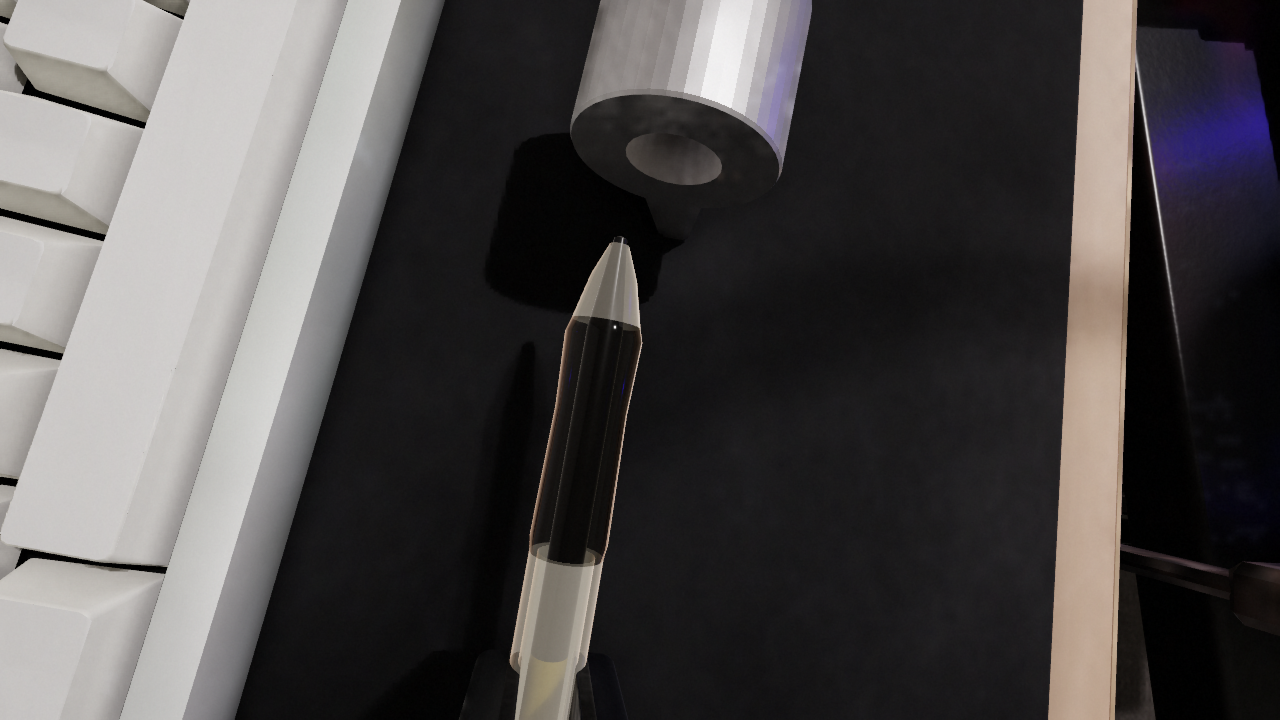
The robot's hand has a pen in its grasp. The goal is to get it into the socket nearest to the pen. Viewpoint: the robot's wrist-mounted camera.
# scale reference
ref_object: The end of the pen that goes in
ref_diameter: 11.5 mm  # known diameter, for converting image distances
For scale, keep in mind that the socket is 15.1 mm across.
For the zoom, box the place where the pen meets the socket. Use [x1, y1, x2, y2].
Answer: [360, 90, 870, 600]
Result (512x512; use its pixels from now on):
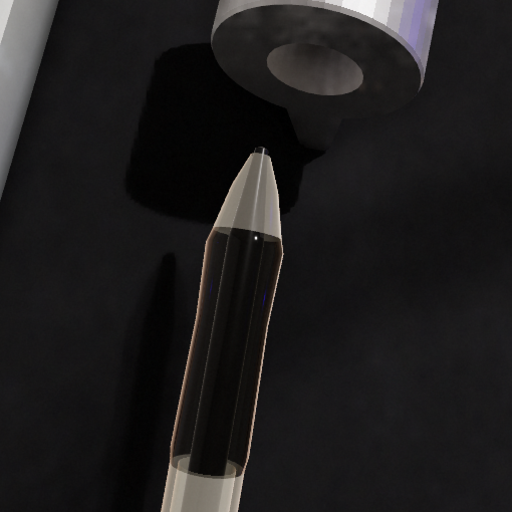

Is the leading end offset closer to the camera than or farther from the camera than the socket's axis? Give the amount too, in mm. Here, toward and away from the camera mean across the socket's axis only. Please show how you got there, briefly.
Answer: Leading end at [262, 146], socket at [314, 71]
Gap along the axis ≈ 13.9 mm
Pushed straight in, it lands at [281, 61]
Its miss has a component of 2.0 px closer to the camera
Scale that way ≈ 3.2 px/mm
Offset = 2.0 / 3.2 = 0.6 mm
Answer: 0.6 mm closer

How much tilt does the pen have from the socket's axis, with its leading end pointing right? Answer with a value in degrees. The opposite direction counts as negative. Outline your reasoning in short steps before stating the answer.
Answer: Leading end at [262, 146]
30 mm back along its center line: [228, 344]
If it were straight, that would be at [217, 343]
The difference has a component of 10.2 px right
At about 6.92 px/mm, that's 10.2 / 6.92 = 1.5 mm
Its rear end leans asin(1.5 / 30) = 3° that way, so its leading end points left
Answer: -3

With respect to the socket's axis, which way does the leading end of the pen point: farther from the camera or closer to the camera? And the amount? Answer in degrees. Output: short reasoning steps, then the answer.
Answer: If it were straight, the pen would be seen about 71° from end-on
It's seen about 73° from end-on
Its rear end leans 73 - 71 = 2° farther from the camera, so its leading end points closer to the camera
Answer: 2° closer

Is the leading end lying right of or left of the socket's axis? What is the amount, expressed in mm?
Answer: 5.3 mm left

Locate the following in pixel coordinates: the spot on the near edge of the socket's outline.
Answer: [322, 45]

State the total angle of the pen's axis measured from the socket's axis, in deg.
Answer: 4
